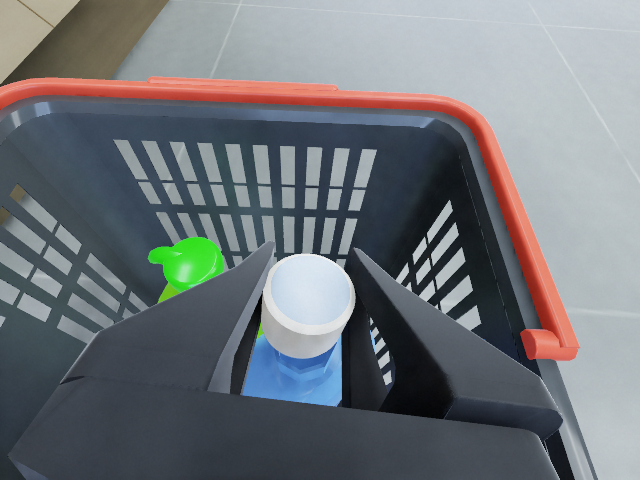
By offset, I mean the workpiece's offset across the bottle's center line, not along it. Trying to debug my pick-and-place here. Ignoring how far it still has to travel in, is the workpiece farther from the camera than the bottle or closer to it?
Farther
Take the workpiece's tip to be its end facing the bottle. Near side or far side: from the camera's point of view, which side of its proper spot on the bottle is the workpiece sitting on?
Far side
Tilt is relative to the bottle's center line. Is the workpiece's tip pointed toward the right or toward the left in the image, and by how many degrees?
Toward the left, 8°
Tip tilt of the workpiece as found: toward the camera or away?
As found, the tip is tilted 8° toward the camera.
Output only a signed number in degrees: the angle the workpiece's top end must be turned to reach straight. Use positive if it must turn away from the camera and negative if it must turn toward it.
-8
